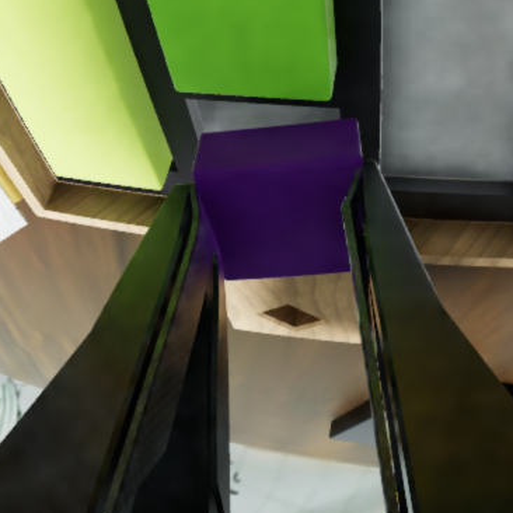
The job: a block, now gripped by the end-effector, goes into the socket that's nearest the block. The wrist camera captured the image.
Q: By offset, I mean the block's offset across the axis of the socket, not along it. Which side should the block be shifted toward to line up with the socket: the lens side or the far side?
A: the far side
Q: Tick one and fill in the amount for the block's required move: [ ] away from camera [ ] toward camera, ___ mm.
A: Away from camera, 7.4 mm
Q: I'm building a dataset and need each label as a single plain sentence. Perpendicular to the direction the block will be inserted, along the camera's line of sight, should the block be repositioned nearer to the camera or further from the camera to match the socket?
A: It should be repositioned further from the camera.
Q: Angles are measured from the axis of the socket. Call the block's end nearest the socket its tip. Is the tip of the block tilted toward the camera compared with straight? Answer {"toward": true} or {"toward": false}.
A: {"toward": false}
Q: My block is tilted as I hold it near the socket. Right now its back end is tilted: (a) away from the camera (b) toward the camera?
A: b
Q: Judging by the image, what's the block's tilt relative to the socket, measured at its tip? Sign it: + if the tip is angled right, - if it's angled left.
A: -6°
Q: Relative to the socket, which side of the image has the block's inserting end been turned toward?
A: Left
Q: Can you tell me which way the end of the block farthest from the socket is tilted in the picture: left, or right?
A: Right
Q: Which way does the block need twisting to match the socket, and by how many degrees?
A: Clockwise, 4°
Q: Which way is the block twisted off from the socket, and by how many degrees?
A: Counterclockwise, 4°
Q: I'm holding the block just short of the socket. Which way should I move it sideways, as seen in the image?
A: Left.
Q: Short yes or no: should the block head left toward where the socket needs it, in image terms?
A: Yes
